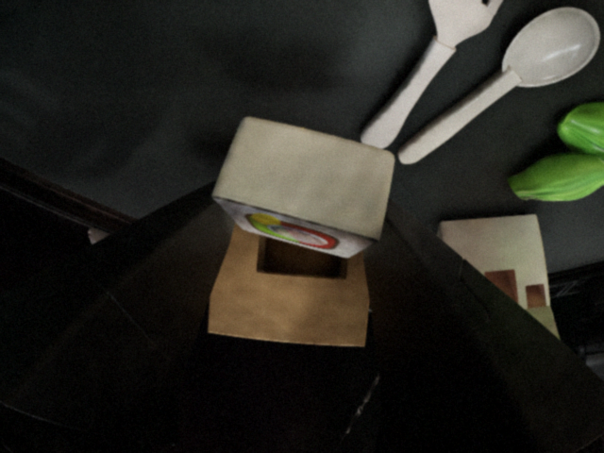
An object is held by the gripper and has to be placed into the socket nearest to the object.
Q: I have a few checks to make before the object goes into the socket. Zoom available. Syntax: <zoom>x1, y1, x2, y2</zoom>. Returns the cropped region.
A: <zoom>230, 140, 420, 330</zoom>
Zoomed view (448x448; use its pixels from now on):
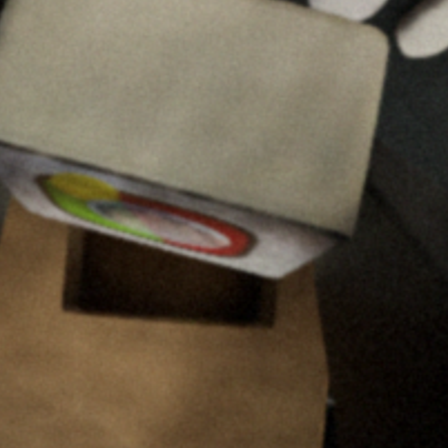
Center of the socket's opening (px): [172, 258]
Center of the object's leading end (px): [171, 173]
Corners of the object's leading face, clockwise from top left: [73, 75], [311, 137], [277, 280], [27, 212]
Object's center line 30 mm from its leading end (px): [174, 97]
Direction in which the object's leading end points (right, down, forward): [-0.01, 0.21, 0.98]
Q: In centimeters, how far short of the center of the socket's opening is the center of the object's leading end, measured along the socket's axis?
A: Hard to tell when looking along the axis: roughly 2.00 to 3.40 cm. A look from the side would settle it.
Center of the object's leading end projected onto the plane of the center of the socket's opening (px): [171, 200]
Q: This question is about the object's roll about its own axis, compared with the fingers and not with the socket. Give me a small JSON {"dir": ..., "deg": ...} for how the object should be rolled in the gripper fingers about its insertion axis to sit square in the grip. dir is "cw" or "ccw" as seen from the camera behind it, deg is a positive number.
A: {"dir": "ccw", "deg": 10}
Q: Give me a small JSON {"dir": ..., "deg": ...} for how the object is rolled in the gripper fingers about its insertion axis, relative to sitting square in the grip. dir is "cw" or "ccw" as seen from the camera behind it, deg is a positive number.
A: {"dir": "cw", "deg": 10}
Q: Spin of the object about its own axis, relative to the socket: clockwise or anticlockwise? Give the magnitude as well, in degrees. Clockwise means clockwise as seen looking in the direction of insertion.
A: Clockwise, 11°
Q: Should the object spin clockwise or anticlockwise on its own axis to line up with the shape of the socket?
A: Anticlockwise
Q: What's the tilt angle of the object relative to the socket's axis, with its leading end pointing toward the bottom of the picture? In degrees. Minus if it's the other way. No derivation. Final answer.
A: +5
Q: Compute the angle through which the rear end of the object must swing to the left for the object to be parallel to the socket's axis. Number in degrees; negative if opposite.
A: 0
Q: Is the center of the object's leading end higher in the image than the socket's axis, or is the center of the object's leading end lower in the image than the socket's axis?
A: Higher
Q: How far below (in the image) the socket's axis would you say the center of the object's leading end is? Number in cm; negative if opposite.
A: -1.07
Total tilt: 5°
